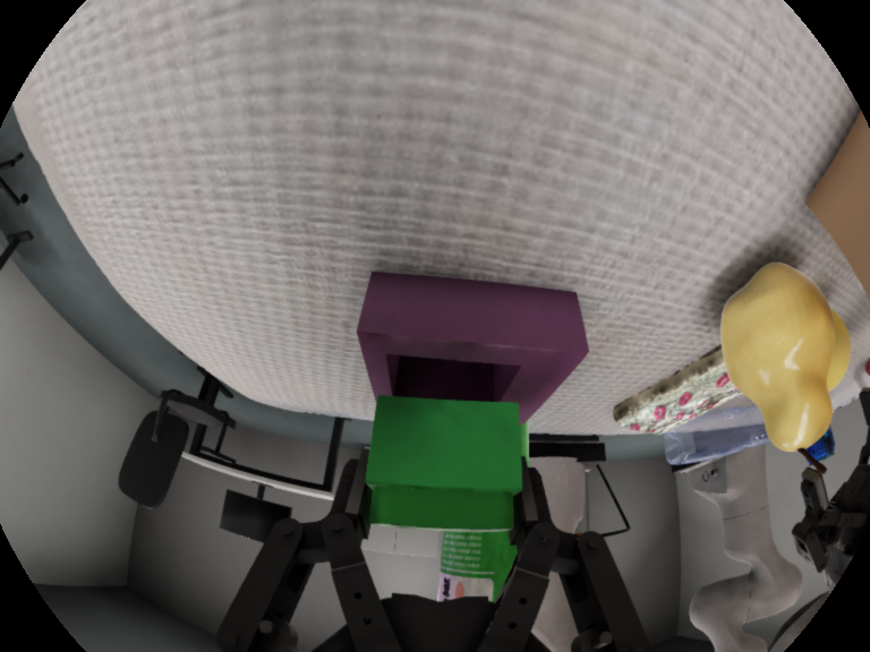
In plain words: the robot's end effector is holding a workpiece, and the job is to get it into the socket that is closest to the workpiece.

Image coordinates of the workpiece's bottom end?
(444, 423)
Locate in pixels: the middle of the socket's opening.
(448, 386)
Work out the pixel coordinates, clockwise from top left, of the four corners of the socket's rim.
(385, 353), (521, 365), (494, 410), (393, 401)
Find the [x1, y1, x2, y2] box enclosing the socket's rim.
[385, 353, 521, 410]
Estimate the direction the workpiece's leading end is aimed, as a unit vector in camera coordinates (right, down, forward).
[0.06, -0.79, 0.61]
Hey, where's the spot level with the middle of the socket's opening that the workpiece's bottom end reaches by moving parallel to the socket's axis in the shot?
(447, 386)
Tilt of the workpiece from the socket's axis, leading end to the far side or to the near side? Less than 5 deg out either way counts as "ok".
ok
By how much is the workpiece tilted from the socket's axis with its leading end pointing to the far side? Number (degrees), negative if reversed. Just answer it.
3
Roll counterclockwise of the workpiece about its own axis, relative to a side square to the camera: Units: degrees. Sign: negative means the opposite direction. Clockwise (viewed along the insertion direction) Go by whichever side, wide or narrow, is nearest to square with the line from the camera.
-2
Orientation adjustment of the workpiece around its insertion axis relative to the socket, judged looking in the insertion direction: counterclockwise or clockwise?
clockwise
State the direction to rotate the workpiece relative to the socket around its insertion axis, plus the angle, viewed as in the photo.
clockwise, 2°
